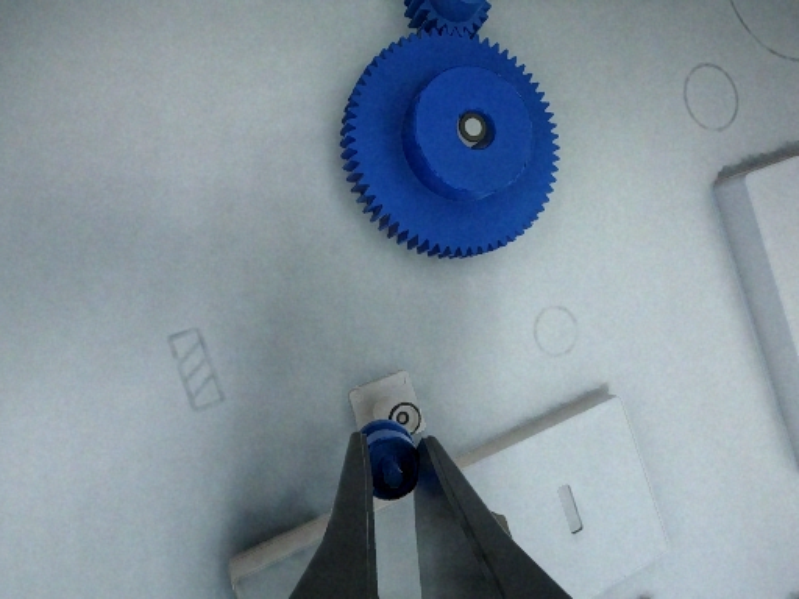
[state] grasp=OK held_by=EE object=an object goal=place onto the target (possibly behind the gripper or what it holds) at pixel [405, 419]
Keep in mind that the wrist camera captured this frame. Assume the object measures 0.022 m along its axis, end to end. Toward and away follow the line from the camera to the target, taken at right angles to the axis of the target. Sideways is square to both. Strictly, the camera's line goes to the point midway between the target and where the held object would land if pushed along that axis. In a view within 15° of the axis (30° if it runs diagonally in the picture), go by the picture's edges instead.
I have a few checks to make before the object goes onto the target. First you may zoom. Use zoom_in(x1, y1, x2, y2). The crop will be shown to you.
zoom_in(300, 360, 470, 530)
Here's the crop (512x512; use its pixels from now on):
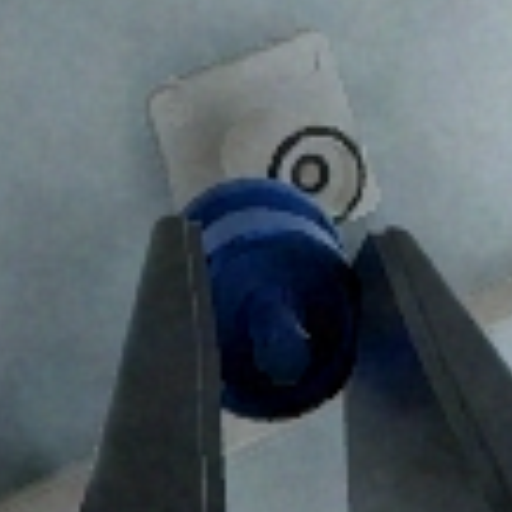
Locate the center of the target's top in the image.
[318, 178]
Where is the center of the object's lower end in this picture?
[250, 269]
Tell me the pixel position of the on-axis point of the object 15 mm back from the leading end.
[273, 326]
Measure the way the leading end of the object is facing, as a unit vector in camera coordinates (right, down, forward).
[-0.13, 0.00, 0.99]
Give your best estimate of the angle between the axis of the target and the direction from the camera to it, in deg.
20
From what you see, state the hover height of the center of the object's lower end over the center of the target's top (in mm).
4
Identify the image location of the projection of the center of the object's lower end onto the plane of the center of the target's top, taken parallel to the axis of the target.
[237, 260]
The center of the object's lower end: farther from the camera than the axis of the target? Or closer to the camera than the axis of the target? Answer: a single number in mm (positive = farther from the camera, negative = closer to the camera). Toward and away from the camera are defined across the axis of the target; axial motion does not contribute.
-3
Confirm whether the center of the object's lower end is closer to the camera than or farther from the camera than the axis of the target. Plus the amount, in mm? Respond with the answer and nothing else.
3 mm closer
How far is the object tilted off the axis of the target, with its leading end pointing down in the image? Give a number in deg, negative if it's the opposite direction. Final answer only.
-8
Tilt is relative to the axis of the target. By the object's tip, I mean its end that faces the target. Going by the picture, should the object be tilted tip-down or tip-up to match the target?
tip-down
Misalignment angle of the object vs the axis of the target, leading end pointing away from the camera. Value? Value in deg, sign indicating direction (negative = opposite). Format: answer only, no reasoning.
7
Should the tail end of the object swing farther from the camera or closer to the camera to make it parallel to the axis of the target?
farther
